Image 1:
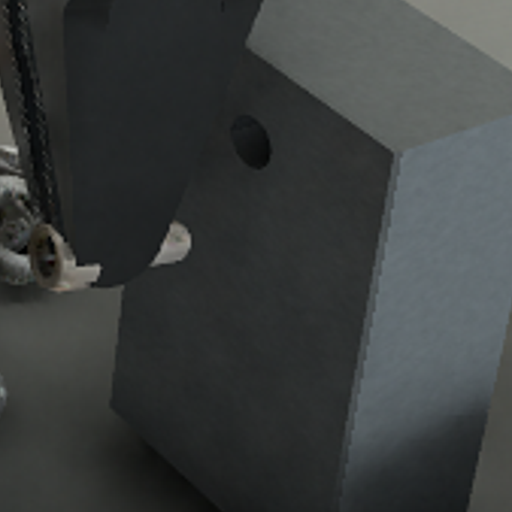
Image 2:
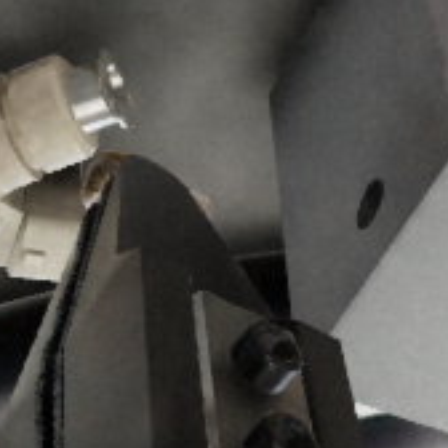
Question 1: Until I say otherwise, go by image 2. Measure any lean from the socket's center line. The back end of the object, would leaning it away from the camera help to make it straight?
Yes
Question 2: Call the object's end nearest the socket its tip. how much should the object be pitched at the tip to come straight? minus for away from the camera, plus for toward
+10°
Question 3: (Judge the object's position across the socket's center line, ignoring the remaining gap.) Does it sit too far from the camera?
Yes.
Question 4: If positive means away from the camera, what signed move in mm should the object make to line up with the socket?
-5.8 mm
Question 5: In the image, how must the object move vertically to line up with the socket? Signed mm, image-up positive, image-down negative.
+7.1 mm
